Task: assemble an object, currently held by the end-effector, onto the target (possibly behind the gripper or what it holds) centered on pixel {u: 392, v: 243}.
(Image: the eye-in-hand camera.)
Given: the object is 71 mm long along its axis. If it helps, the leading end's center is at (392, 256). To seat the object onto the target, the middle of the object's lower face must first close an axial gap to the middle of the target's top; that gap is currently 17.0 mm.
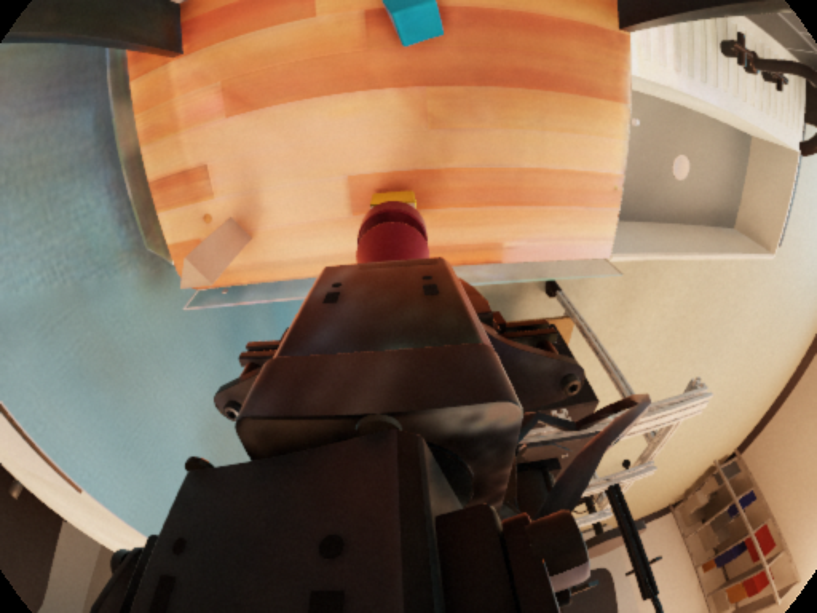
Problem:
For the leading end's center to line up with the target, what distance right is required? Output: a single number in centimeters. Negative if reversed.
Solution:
-0.02
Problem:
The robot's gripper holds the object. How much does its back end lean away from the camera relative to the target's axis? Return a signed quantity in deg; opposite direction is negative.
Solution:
-2
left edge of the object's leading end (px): (356, 256)
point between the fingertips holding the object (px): (394, 298)
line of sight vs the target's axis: 23°
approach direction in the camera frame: [-0.04, -0.55, 0.83]
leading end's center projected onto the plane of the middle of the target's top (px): (392, 243)
